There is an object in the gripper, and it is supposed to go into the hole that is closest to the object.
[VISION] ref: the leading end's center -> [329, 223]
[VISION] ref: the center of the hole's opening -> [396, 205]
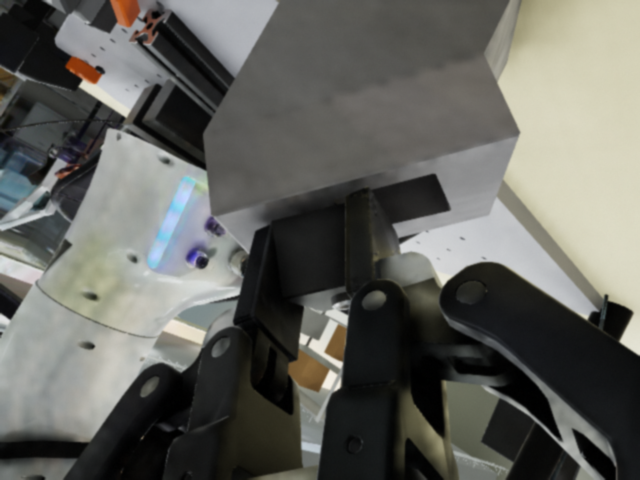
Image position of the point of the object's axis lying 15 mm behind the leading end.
[338, 266]
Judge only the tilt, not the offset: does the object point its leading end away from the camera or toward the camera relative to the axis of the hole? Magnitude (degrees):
0°
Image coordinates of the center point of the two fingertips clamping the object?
[325, 232]
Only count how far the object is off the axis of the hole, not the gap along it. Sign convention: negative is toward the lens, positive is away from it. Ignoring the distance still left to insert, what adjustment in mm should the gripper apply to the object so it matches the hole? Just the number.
5
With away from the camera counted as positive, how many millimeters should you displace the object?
5 mm
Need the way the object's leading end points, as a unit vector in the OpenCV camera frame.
[-0.18, -0.90, 0.40]
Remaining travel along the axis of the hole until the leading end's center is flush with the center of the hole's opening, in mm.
2 mm
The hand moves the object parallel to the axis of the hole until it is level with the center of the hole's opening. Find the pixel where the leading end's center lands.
[327, 216]
